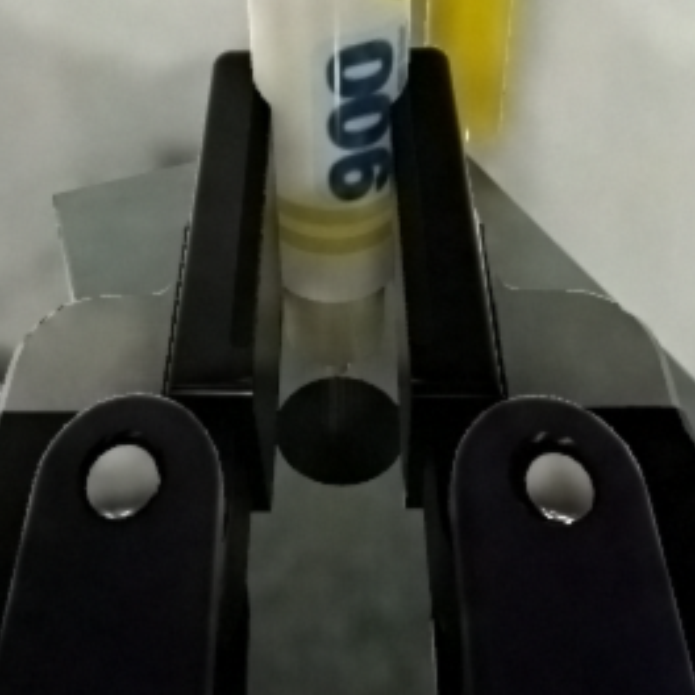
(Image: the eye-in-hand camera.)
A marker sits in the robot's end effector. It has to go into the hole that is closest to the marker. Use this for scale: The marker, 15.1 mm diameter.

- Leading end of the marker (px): (335, 370)
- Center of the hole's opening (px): (339, 427)
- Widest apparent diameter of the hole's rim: 131 px
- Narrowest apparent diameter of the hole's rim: 108 px
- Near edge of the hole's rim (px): (341, 485)
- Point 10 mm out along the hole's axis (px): (338, 365)
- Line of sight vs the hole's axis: 41°
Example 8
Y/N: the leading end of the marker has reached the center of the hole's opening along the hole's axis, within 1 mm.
No
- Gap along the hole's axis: 6.9 mm
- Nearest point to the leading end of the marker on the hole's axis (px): (339, 385)
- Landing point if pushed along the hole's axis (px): (336, 412)
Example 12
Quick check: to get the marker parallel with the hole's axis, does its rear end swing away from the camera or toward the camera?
Away
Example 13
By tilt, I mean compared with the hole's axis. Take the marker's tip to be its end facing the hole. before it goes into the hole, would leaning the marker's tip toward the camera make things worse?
no
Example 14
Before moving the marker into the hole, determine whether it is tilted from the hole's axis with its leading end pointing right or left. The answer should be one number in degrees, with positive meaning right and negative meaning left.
0
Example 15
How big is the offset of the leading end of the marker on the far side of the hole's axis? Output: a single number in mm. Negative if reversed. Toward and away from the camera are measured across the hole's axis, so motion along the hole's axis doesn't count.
2.2
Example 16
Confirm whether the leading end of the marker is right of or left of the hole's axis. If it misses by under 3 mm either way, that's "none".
none
